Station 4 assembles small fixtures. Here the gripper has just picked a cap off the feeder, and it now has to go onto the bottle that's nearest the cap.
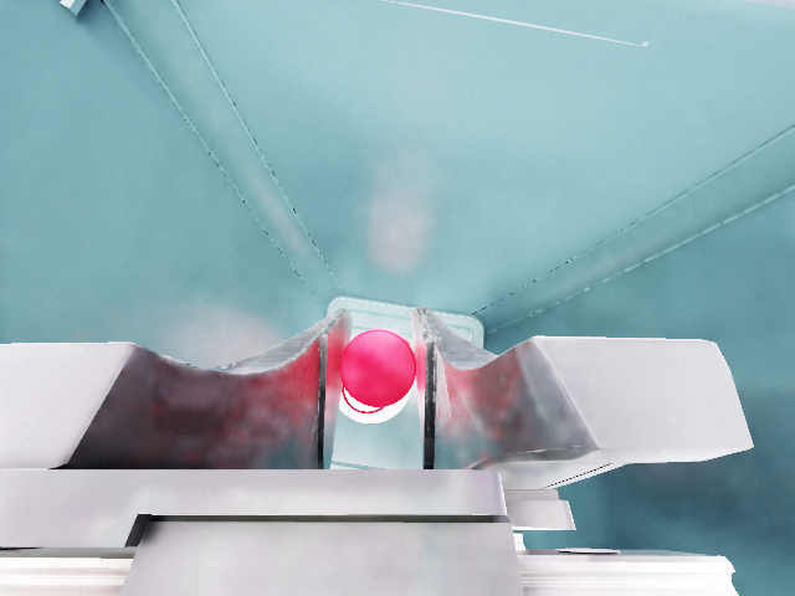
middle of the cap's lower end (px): (380, 363)
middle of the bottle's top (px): (367, 387)
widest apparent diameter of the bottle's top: 48 px
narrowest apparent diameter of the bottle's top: 45 px
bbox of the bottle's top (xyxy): [344, 364, 390, 411]
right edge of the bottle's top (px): (390, 387)
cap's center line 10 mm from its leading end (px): (378, 367)
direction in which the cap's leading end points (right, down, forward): [0.03, 0.07, 1.00]
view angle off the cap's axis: 10 degrees
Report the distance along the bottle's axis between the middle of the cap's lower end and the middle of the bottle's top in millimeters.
Hard to tell when looking along the axis: probably 32 to 51 mm. A look from the side would settle it.
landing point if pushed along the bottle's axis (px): (380, 364)
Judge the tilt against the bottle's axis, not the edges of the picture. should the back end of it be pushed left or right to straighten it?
right
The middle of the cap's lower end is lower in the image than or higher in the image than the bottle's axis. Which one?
higher
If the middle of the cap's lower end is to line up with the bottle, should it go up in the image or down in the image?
down
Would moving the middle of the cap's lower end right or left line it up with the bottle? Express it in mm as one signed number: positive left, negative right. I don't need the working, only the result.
+7
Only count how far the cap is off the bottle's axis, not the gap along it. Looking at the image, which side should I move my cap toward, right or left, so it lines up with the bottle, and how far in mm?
Left, 7 mm
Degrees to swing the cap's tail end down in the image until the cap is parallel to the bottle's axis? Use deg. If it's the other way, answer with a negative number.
-8
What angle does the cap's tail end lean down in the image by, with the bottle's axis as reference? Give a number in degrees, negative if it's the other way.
+8
